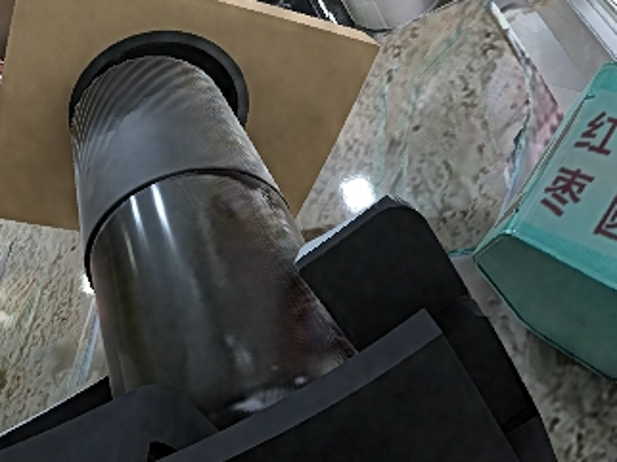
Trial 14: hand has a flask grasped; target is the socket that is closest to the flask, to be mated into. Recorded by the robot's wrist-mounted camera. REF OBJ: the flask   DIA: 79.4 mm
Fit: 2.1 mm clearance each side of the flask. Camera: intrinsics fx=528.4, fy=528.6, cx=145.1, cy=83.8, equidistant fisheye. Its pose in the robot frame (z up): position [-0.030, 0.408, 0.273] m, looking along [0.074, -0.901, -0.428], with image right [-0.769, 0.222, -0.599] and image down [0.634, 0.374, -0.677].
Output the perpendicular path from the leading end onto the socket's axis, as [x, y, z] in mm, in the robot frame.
[-5.8, 0.8, -2.9]

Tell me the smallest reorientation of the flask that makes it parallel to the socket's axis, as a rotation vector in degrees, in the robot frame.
[-1, 0, -4]

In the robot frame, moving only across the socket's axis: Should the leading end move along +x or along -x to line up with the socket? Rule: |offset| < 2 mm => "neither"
-x

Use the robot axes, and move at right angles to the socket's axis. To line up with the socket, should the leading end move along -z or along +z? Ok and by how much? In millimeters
-z, 2.9 mm

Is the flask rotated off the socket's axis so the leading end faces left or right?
left

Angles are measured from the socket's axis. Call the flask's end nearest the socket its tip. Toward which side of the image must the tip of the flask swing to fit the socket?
Right

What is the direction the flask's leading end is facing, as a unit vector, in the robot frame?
[-0.08, -1.00, -0.02]

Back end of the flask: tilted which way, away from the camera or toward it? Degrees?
Toward the camera, 2°

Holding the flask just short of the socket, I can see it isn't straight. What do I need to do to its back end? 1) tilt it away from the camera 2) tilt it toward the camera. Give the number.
1

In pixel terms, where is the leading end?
(150, 129)

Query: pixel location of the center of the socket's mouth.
(160, 115)

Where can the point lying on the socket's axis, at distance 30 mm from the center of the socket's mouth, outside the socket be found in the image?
(169, 148)

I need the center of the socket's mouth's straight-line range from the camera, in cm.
27.5 cm

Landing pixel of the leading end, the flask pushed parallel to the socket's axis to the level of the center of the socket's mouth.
(148, 118)
